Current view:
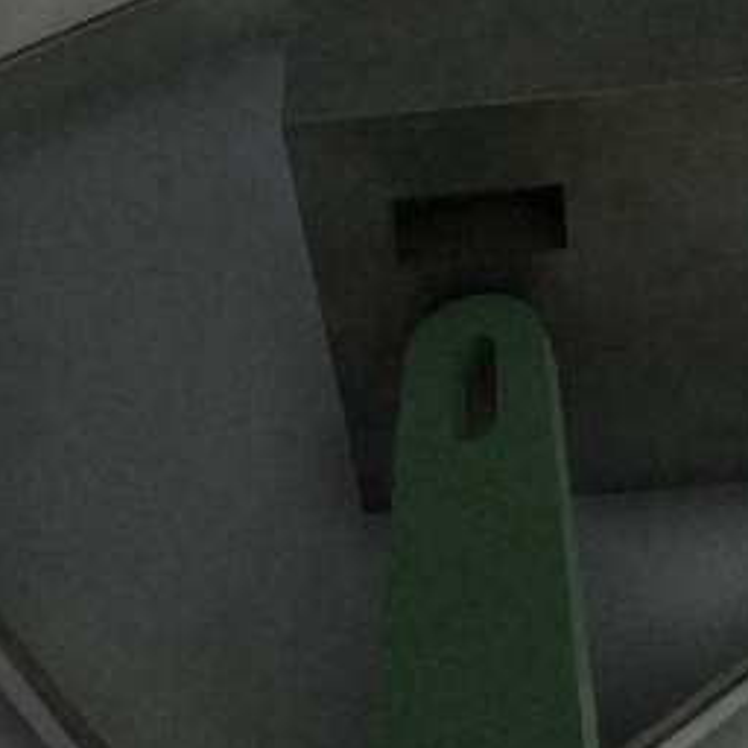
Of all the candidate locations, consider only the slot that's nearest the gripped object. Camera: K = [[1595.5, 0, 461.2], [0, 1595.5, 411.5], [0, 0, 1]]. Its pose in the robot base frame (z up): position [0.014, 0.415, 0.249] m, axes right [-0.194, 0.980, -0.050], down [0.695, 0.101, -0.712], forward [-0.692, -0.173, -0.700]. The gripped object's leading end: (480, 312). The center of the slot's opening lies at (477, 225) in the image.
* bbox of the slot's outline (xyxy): [384, 182, 568, 265]
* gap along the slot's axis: 2 mm
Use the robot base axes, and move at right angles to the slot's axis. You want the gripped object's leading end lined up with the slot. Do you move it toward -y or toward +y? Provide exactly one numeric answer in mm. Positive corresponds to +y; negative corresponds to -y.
0
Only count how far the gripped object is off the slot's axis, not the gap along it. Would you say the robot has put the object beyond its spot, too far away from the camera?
Yes
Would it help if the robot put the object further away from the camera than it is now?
No
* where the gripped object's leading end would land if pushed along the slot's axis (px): (479, 302)
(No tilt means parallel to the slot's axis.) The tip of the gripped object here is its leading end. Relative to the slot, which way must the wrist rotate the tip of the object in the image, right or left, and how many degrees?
Left, 2 degrees
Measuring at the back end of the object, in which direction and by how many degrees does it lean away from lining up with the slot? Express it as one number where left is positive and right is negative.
+2°
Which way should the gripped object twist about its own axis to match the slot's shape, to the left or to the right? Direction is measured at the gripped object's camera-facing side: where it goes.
right
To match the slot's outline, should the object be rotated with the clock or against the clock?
with
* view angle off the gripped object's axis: 46°
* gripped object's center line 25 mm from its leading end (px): (480, 441)
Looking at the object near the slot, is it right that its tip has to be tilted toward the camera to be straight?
No
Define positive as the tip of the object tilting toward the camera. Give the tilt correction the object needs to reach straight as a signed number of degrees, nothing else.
-5
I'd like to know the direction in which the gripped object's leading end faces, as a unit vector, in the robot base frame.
[-0.98, -0.18, 0.09]
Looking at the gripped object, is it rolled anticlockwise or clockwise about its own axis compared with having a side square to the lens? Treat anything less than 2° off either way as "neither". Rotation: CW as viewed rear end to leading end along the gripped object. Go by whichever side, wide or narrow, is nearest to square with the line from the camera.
anticlockwise
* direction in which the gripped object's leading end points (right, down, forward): [0.00, -0.76, 0.65]
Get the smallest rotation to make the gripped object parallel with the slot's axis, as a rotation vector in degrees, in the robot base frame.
[1, -5, 2]
